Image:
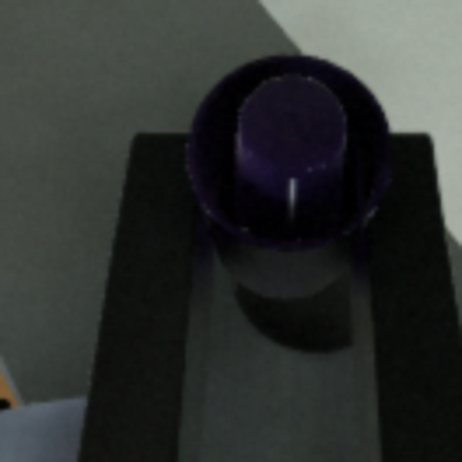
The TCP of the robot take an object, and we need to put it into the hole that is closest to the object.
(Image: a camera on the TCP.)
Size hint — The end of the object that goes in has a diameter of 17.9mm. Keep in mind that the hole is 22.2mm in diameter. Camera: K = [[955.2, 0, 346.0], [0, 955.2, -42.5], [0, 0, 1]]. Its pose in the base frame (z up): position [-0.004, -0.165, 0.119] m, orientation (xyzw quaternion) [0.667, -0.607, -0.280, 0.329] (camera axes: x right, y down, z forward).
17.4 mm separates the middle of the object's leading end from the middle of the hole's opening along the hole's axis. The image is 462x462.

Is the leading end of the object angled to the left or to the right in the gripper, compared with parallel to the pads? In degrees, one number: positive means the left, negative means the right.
1
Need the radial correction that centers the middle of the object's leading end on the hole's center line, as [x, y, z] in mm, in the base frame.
[0.2, -4.2, -2.5]
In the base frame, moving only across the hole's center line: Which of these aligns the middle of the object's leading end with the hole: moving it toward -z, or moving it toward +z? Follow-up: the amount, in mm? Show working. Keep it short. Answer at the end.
Move to the right ≈ 4.0 mm, along [0.04, -1.00, 0.08]
Move away from the viewer ≈ 2.8 mm, along [0.00, -0.08, -1.00]
z: 4.0 × 0.08 + 2.8 × -1.0 = -2.5 mm
So: -z, 2.5 mm
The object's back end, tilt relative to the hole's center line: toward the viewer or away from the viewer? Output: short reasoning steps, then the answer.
If it were straight, the object would be seen about 23° from end-on
It's seen about 17° from end-on
Its back end leans 23 - 17 = 6° toward the viewer, so its leading end points away from the viewer
So: Toward
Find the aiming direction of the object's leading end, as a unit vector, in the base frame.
[-0.99, -0.04, -0.12]
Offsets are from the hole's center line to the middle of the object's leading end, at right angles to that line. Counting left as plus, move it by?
-4.0 mm
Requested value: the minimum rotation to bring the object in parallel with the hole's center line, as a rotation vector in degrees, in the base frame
[0, 7, 0]
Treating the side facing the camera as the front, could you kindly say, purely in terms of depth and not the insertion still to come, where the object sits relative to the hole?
In front of it
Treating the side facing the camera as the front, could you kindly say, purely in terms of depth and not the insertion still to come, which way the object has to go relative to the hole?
Toward the back
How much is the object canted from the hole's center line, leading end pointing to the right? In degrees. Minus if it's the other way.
0
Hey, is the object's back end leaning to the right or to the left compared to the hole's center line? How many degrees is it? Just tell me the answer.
0°
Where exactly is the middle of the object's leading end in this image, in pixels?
(286, 224)
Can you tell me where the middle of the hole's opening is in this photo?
(317, 262)
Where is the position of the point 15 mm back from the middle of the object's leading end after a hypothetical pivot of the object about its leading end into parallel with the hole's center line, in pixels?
(289, 161)
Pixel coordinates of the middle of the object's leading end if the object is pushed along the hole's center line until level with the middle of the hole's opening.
(283, 281)
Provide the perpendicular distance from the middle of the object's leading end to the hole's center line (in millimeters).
4.9 mm
